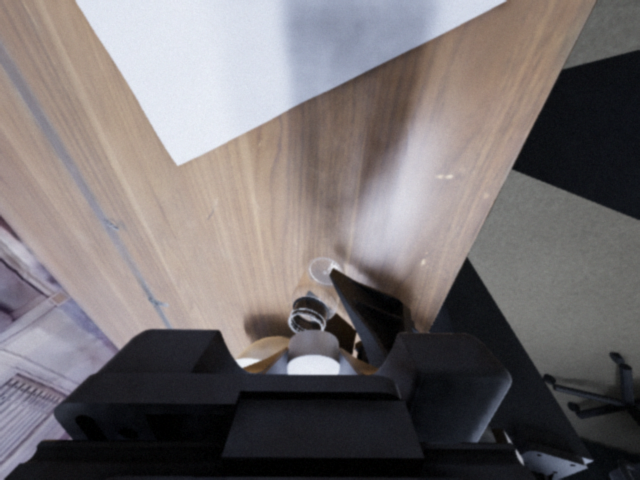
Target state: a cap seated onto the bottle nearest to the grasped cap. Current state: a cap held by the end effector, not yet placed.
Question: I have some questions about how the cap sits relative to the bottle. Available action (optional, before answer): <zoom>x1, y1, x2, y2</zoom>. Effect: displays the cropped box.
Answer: <zoom>280, 270, 410, 400</zoom>
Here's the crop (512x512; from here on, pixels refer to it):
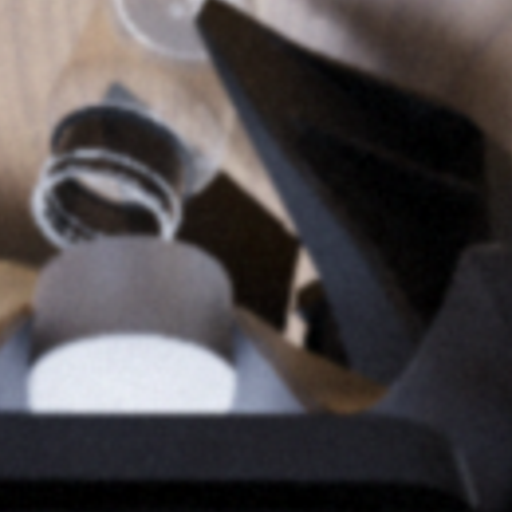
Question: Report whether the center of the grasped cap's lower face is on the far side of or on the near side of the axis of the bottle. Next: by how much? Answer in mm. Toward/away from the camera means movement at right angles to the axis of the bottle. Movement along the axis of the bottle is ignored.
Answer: Near side, 15 mm
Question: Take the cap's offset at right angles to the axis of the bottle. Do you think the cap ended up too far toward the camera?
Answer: Yes
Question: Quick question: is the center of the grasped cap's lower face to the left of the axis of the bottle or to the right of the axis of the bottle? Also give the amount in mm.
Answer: Right, 11 mm
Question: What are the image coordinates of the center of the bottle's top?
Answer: (100, 224)
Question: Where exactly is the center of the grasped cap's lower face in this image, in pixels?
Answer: (137, 291)
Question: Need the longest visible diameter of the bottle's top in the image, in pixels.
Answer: 148 px
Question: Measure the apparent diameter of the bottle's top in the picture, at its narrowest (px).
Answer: 87 px
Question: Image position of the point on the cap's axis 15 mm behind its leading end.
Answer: (136, 375)
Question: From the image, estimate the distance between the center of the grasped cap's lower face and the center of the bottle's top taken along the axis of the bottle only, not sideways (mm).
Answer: 20 mm
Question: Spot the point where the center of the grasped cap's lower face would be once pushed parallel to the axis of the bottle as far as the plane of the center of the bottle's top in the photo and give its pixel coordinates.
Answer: (163, 201)
